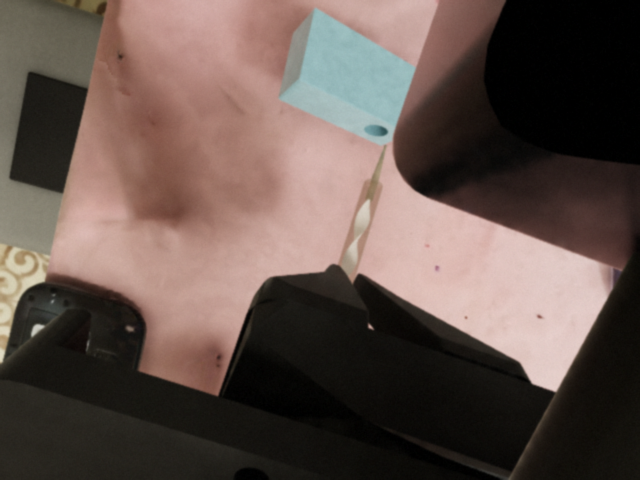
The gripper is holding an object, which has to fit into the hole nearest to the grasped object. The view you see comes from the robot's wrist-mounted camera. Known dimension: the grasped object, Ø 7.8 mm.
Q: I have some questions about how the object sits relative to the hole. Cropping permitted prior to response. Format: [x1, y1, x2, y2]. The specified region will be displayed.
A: [330, 110, 460, 240]
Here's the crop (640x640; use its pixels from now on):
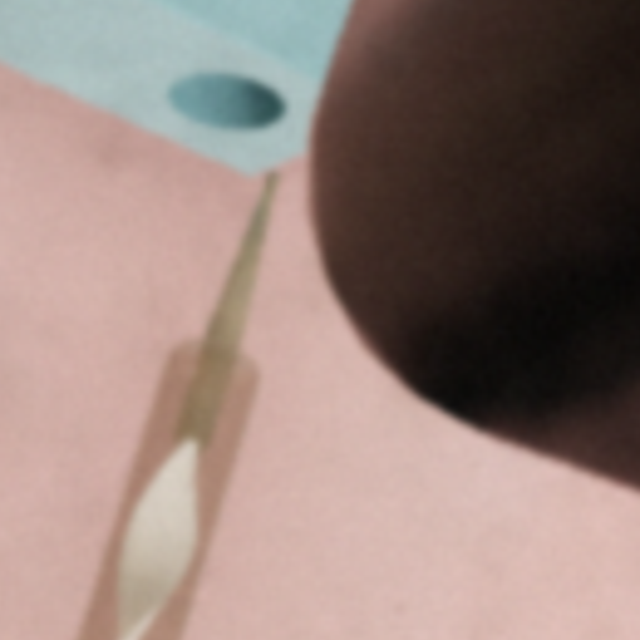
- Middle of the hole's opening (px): x=226, y=102
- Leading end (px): x=274, y=173
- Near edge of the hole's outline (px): x=230, y=74
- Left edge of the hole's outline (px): x=167, y=94
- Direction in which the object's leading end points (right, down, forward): [0.31, -0.92, 0.23]
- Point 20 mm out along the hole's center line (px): x=185, y=336
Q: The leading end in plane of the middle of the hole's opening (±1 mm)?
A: No
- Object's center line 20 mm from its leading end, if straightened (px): x=234, y=407
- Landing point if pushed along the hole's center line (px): x=282, y=125
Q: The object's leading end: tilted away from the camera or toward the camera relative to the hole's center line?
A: Away
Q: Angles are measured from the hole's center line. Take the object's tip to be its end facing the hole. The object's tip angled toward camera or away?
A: away
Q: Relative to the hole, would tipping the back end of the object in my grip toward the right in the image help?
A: Yes
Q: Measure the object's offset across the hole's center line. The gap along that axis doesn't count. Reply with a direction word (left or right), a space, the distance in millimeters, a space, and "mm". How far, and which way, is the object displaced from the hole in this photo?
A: right 4.8 mm
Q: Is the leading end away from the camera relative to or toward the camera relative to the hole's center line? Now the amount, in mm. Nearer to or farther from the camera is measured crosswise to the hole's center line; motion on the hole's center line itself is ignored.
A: 2.6 mm away
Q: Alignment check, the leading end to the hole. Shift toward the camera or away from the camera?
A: Toward
